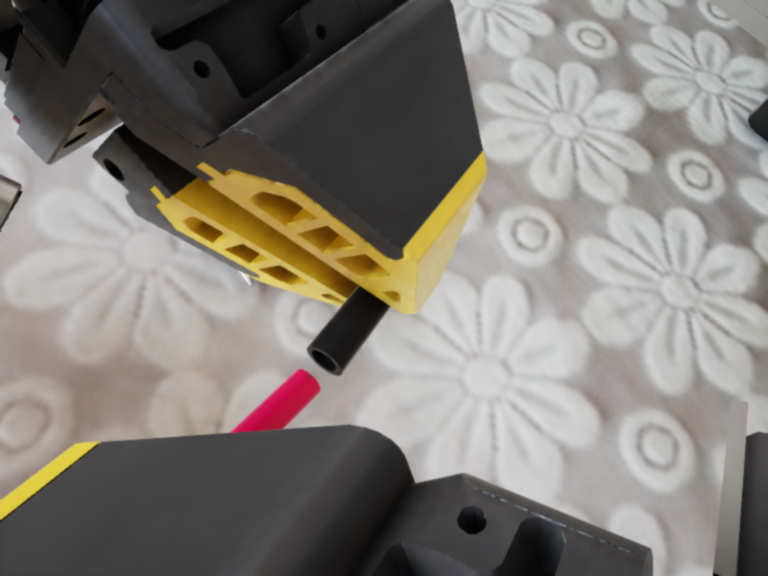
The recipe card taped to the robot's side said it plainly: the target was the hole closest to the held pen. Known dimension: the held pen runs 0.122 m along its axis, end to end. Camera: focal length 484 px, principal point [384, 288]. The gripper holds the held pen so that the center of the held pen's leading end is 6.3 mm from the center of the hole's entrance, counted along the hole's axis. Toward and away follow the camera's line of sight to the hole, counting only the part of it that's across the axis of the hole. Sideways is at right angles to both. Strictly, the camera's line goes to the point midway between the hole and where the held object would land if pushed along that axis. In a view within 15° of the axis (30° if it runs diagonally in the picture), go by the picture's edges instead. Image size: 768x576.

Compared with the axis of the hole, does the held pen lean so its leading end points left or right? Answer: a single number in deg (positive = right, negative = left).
7.6
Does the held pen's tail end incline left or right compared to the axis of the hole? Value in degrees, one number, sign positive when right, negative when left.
-7.6
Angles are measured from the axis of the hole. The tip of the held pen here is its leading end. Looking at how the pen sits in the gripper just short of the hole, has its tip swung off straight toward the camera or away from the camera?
Its tip has swung 9.8° away from the camera.
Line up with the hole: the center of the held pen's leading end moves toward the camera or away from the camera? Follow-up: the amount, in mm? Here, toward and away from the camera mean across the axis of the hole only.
0 mm
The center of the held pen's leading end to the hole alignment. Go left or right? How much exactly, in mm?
0 mm
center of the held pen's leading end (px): [307, 381]
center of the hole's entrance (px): [324, 361]
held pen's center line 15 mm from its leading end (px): [260, 427]
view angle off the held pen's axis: 63.9°
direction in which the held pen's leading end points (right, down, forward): [0.57, -0.52, 0.64]
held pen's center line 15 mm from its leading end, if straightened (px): [265, 436]
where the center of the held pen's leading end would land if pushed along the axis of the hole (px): [324, 361]
